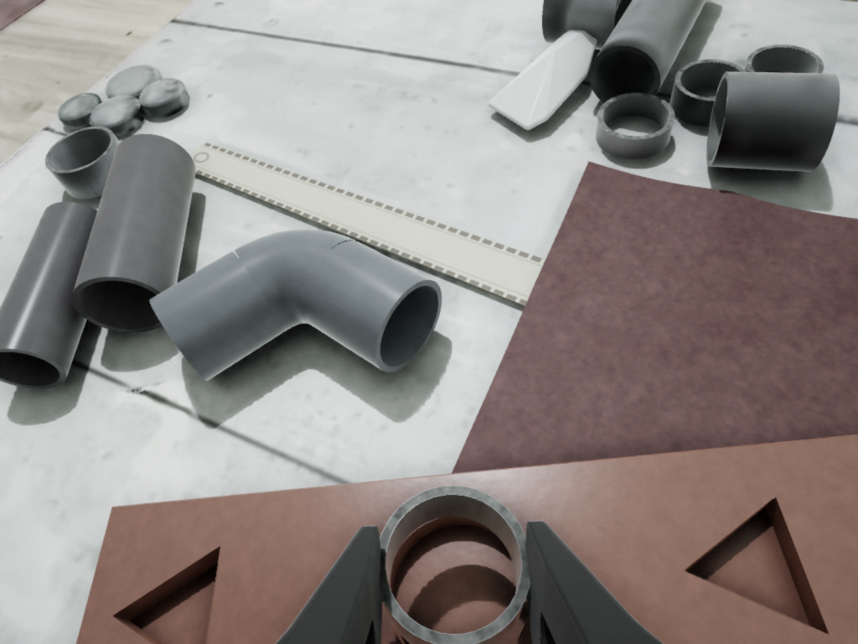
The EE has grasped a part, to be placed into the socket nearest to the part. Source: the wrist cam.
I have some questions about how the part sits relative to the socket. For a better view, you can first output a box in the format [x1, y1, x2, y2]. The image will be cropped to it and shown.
[310, 344, 610, 644]
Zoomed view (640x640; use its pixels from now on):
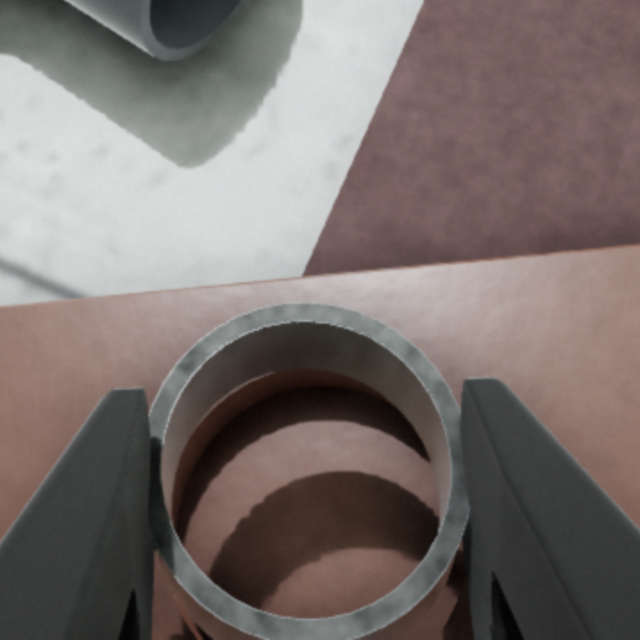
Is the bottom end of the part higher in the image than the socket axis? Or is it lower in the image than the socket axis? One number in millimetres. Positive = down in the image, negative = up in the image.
-0.2
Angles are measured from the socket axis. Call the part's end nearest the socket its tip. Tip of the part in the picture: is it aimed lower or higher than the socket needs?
lower
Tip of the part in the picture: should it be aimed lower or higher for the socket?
higher
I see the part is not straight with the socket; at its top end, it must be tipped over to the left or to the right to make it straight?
It must be tipped to the left.
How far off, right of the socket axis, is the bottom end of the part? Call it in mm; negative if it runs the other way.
0.1
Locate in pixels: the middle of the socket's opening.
[313, 521]
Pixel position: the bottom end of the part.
[305, 499]
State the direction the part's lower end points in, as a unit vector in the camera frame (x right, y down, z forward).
[0.03, 0.63, 0.77]
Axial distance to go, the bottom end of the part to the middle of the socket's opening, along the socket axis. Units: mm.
Hard to tell from nearly end-on: probably 2 to 16 mm. A look from the side would settle it.
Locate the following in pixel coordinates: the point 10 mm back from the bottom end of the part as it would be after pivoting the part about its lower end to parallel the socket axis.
[292, 472]
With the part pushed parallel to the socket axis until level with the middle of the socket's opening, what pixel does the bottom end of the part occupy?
[314, 519]
